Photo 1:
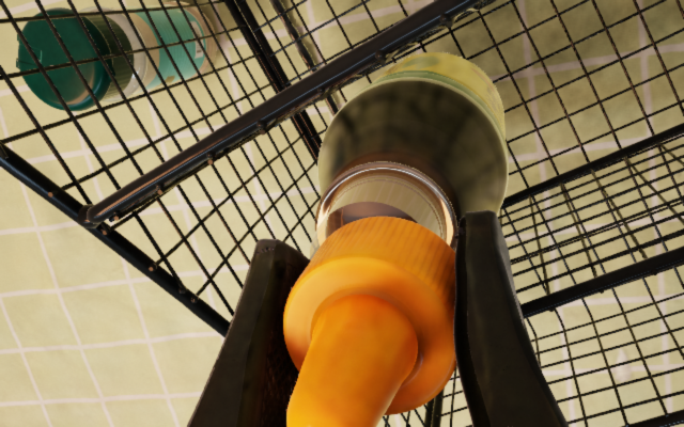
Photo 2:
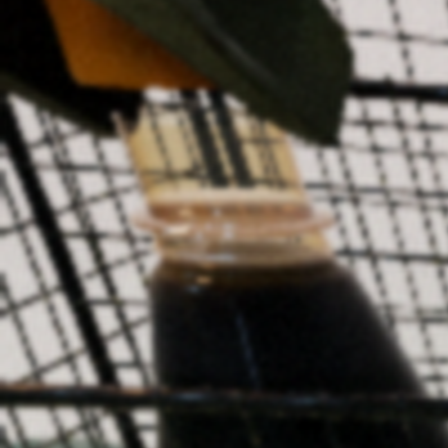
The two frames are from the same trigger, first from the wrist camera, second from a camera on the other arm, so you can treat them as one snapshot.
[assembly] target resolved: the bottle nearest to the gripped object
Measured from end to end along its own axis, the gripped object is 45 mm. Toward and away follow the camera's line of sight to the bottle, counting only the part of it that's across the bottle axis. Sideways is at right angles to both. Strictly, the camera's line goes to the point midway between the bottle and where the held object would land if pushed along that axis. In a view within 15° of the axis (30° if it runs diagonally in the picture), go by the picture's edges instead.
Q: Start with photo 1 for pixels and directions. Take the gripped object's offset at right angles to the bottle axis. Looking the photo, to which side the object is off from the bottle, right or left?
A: Right
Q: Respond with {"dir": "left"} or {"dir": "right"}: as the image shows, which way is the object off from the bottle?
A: {"dir": "right"}
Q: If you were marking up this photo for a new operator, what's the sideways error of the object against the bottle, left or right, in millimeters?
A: Right, 5.3 mm
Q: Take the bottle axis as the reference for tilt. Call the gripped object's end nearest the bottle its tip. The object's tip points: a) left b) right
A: b
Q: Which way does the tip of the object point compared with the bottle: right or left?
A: Right
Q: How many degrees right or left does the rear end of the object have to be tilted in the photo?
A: 3° right.
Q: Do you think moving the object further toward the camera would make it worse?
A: No
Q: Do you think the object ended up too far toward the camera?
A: No
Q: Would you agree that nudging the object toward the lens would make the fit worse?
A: No
